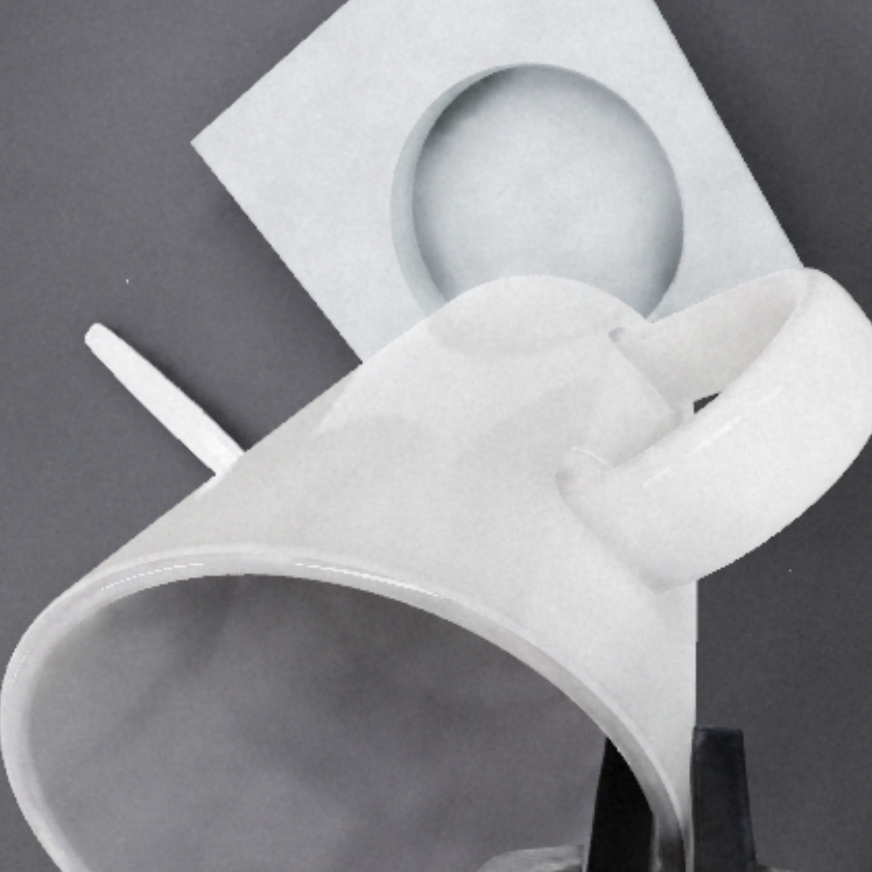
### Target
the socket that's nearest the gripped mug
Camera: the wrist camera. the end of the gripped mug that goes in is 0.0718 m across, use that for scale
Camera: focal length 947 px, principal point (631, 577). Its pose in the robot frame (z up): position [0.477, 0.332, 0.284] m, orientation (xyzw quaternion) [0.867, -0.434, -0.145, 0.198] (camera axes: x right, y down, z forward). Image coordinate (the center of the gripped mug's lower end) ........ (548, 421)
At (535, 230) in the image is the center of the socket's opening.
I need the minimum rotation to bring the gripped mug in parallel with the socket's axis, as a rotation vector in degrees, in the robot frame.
[-1, 6, 0]

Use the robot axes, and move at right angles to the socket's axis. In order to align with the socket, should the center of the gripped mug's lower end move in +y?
yes

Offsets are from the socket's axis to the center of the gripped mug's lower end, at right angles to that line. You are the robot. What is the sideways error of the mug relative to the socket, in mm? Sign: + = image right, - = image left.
+7.0 mm

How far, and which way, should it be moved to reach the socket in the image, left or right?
7.0 mm left

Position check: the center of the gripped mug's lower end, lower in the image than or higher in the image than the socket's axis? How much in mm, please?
37.5 mm lower

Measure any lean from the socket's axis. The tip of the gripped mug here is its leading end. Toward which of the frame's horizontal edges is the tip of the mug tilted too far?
Toward the top edge

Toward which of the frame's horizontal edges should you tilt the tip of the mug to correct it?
Toward the bottom edge

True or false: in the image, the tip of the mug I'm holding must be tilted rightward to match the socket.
False

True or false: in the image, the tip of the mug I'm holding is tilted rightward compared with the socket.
True

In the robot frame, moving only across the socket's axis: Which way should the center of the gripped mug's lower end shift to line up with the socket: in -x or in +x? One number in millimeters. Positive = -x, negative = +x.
-26.4

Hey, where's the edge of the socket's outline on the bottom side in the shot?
(542, 376)

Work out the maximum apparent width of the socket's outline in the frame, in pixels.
317

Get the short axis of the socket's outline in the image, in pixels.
289

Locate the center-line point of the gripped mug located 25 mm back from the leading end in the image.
(525, 468)

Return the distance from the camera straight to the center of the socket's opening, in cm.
25.1 cm

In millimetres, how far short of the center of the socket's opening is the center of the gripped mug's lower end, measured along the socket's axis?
Unclear when looking along the axis: probably 12 to 38 mm. A side view would help.

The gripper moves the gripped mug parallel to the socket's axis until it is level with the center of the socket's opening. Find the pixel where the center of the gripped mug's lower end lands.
(568, 379)

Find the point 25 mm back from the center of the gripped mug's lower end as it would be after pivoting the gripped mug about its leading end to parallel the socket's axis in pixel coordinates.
(530, 459)
